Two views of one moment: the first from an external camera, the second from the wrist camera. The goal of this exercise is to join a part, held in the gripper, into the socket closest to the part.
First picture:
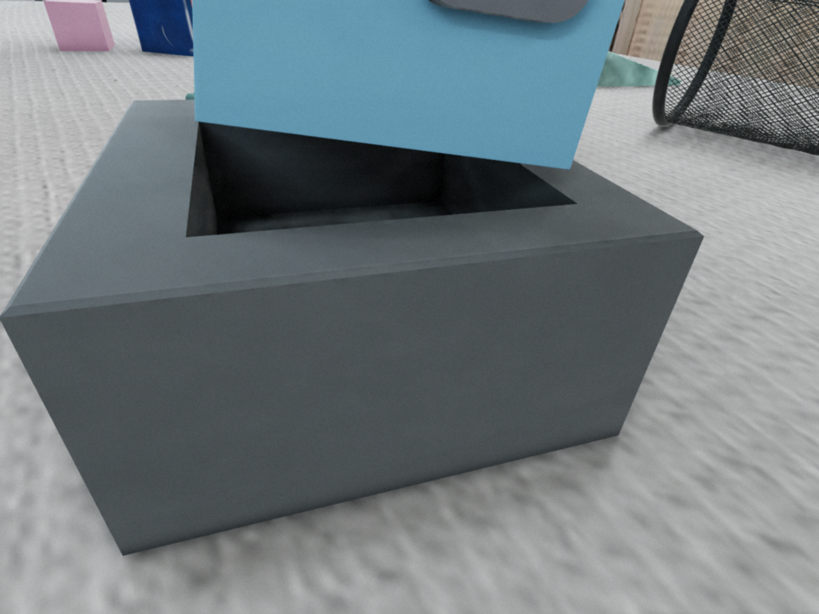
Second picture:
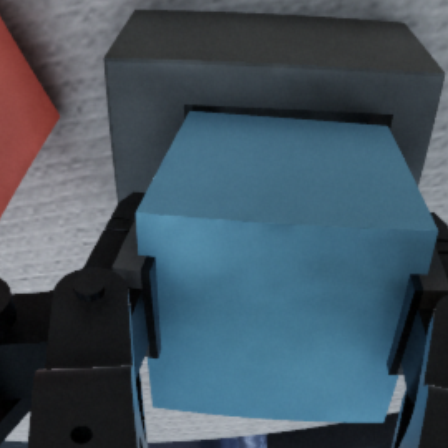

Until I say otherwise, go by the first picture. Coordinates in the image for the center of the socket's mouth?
[359, 155]

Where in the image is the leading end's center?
[363, 117]

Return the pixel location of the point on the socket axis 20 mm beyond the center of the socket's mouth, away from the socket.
[359, 23]

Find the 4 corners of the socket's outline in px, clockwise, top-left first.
[198, 120], [448, 114], [580, 203], [184, 237]

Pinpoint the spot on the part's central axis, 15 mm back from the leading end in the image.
[376, 15]

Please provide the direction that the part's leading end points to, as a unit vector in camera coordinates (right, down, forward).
[-0.18, 0.88, 0.45]

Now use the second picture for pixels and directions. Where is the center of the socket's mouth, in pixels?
[282, 195]

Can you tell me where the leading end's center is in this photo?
[282, 207]

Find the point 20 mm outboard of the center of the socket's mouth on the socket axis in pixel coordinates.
[286, 244]

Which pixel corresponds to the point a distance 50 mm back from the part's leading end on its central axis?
[276, 336]

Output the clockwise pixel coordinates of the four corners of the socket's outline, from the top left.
[183, 104], [393, 113], [360, 265], [187, 262]

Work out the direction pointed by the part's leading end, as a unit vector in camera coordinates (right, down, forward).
[0.07, -0.34, 0.94]

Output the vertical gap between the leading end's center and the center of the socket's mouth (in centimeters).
0.63 cm

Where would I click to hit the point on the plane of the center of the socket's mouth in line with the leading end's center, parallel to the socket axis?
[280, 193]

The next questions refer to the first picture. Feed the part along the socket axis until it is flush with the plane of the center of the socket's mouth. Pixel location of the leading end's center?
[363, 154]

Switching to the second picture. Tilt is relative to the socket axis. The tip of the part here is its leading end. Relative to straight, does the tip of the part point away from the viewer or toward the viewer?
away

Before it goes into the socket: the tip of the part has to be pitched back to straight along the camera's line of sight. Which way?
Toward the lens

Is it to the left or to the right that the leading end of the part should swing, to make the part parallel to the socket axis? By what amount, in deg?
Left, 3°

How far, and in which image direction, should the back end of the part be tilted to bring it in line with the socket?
3° to the right

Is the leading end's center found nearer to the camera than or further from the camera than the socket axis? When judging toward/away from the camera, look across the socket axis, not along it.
Nearer

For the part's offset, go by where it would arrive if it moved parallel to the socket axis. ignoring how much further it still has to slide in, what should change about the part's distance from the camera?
make it farther
